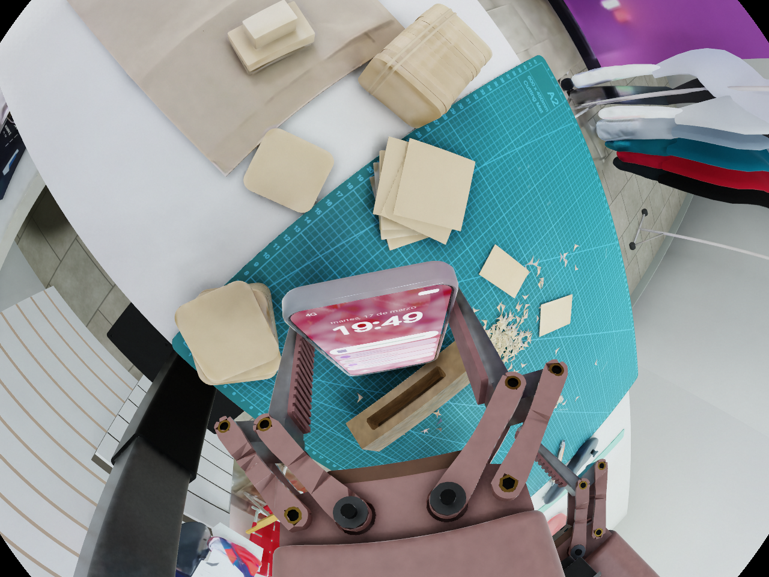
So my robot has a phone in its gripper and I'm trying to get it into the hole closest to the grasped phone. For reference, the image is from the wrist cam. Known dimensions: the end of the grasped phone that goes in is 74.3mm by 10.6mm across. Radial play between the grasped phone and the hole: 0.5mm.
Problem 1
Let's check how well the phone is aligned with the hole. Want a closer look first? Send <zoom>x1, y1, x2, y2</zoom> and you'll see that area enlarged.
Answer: <zoom>240, 200, 500, 460</zoom>
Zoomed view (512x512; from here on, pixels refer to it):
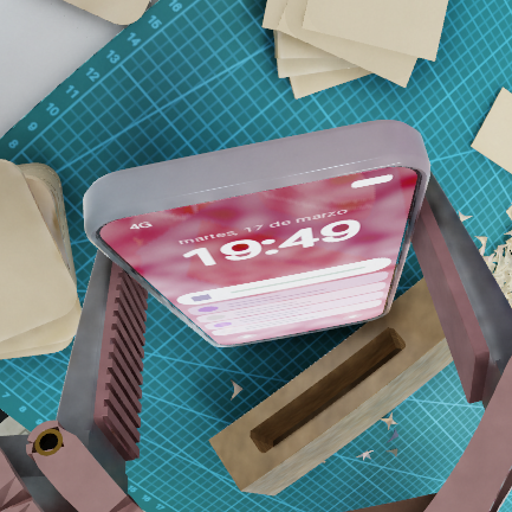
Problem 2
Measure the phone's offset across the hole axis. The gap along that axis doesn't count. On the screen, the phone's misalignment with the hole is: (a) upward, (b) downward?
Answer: (a) upward
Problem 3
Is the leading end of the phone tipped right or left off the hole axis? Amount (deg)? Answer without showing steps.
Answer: left, 10°
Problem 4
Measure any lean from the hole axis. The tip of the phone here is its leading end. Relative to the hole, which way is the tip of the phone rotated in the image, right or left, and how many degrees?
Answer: Left, 10 degrees
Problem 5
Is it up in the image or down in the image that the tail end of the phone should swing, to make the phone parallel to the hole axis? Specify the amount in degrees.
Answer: up, 7°
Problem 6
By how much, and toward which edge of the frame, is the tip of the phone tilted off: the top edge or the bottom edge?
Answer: 7° toward the top edge
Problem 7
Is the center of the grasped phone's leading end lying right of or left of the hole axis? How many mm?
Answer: left, 9.6 mm
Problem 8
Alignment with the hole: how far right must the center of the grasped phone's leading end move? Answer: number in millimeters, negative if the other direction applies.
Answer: 9.6
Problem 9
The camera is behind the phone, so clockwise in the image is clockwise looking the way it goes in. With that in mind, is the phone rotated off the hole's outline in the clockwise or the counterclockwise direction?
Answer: It's rotated off in the clockwise direction.
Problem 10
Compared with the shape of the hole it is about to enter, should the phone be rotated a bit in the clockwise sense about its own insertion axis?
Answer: No
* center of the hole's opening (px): [327, 391]
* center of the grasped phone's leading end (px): [299, 323]
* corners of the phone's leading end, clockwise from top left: [225, 324], [369, 297], [374, 321], [229, 348]
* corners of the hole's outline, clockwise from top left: [247, 433], [390, 325], [407, 345], [262, 455]
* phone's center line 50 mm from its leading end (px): [289, 294]
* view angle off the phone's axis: 12°
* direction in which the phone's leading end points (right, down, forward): [0.09, 0.43, 0.90]
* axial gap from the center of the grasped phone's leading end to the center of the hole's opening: 7.5 mm
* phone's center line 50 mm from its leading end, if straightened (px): [264, 280]
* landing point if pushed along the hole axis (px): [303, 328]
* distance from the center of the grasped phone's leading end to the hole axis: 29.9 mm
